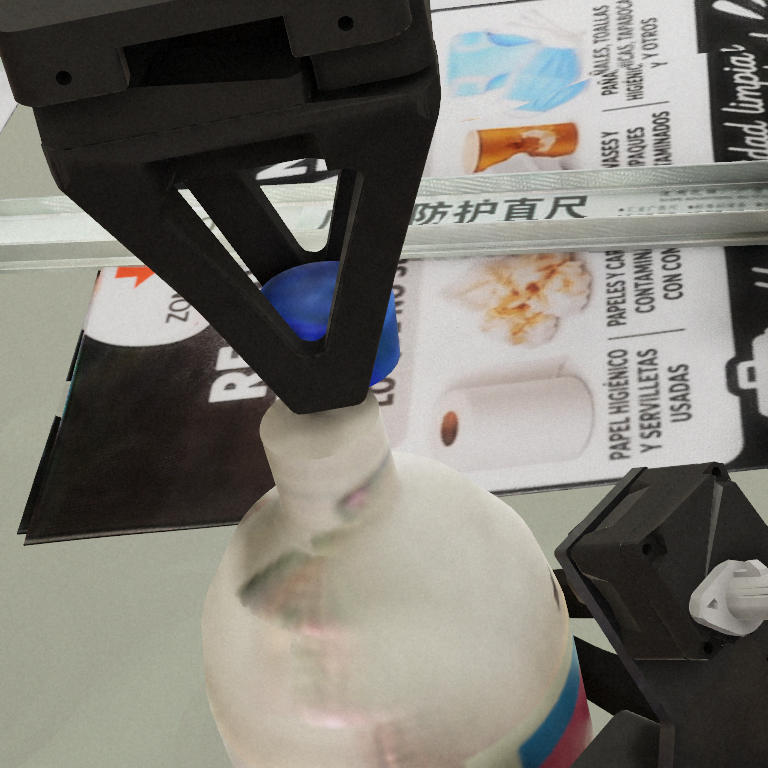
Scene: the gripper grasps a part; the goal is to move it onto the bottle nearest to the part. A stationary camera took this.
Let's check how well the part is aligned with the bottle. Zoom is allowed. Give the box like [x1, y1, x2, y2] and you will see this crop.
[200, 240, 450, 490]
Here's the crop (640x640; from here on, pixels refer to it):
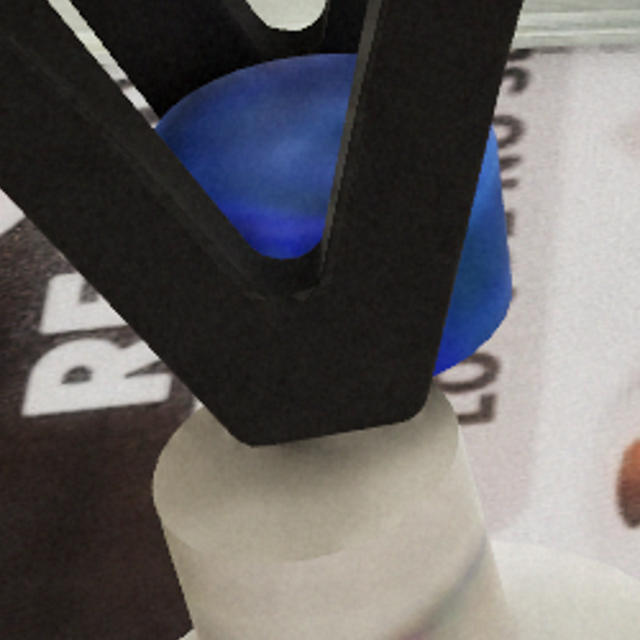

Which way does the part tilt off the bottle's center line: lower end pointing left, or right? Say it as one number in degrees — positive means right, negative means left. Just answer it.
-7

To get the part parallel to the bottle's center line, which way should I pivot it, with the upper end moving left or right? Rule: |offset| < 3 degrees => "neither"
Left
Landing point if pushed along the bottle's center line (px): (345, 350)
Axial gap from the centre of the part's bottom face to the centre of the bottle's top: 4.8 mm
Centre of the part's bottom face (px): (332, 303)

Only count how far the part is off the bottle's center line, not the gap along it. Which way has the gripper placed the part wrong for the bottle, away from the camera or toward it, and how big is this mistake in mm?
Away from the camera, 11.8 mm.

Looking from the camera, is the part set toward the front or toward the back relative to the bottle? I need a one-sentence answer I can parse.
It is set toward the back.

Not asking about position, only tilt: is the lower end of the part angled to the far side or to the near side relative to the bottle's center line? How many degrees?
Near side, 4 degrees

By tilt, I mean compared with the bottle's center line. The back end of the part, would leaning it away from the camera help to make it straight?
No
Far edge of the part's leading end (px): (303, 212)
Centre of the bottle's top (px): (305, 458)
